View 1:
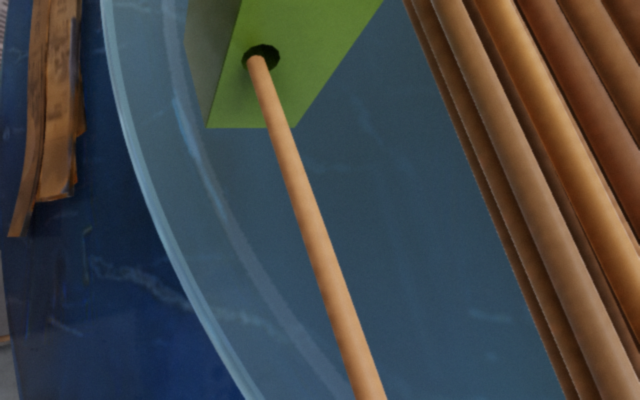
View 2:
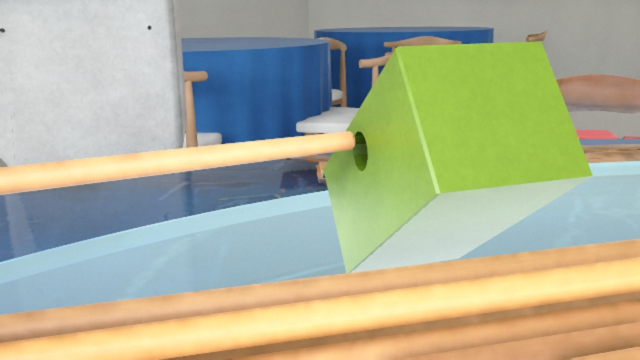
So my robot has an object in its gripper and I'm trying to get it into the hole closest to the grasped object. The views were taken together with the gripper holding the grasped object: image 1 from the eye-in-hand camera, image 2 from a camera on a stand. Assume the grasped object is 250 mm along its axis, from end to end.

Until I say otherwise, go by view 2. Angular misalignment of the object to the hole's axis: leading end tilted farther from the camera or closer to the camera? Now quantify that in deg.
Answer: 0 deg

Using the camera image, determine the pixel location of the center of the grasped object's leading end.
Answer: (353, 140)

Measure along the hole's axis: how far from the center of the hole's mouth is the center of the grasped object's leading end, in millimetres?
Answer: 2 mm

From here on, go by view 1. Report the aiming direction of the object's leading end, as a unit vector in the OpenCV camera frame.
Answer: [-0.33, -0.92, 0.22]

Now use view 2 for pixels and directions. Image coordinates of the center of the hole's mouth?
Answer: (360, 151)

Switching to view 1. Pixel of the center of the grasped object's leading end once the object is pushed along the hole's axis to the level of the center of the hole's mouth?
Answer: (253, 54)

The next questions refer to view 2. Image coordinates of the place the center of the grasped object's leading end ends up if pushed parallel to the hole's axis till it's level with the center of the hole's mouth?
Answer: (359, 139)

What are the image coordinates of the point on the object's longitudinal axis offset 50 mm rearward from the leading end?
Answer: (169, 161)

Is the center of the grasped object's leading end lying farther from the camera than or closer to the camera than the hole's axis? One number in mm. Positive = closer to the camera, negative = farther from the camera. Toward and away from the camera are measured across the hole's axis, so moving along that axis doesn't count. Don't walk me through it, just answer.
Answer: 0

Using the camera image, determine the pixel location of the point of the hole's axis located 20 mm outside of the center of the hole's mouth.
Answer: (290, 157)

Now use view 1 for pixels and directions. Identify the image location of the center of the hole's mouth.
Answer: (261, 59)

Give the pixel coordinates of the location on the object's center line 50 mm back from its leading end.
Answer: (313, 230)

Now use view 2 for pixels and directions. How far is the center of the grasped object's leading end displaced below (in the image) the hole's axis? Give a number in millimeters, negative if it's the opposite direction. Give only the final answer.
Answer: -3

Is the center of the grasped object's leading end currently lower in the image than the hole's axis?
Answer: no

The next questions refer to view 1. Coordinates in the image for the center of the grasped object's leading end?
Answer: (254, 60)
